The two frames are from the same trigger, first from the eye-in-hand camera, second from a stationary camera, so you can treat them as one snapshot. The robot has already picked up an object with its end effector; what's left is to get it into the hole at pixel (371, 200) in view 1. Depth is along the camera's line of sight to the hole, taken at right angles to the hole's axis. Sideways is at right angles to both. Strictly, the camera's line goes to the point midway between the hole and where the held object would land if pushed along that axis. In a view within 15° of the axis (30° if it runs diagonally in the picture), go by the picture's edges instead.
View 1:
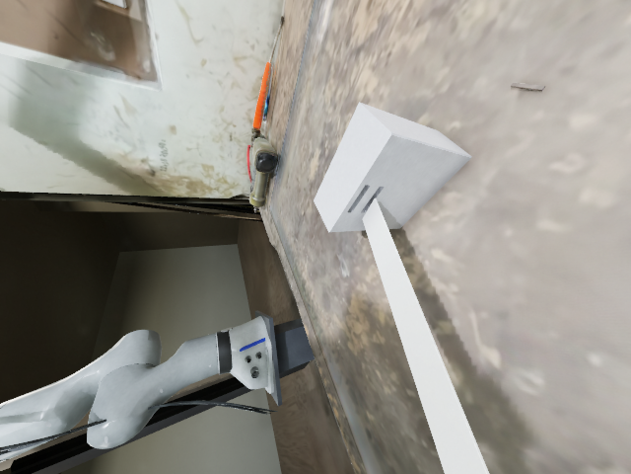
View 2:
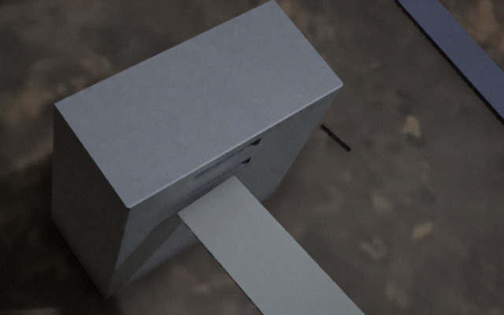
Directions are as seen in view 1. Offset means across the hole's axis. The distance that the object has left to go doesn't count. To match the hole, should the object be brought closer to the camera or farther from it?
Closer
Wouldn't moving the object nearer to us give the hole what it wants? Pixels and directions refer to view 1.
Yes
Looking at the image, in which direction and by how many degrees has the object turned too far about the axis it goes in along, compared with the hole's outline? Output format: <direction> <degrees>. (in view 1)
counterclockwise 8
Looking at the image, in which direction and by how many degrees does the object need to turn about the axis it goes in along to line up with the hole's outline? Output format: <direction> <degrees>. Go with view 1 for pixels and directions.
clockwise 8
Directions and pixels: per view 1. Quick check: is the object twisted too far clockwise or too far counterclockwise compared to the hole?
counterclockwise
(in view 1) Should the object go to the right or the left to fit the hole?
It should go to the right.
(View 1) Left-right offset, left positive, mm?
5.0 mm
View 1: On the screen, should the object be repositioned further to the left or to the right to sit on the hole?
It should be repositioned further to the right.
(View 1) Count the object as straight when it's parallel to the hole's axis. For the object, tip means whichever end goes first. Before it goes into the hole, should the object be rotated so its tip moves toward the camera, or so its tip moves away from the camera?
It should be rotated so its tip moves toward the camera.
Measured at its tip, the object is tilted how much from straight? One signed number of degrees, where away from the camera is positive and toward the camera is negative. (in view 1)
+12°
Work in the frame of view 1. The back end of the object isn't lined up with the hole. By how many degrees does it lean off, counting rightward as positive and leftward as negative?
-10°
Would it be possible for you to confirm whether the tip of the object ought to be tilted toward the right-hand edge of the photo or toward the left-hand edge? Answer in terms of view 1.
It ought to be tilted toward the left-hand edge.
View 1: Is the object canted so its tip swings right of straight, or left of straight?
Right
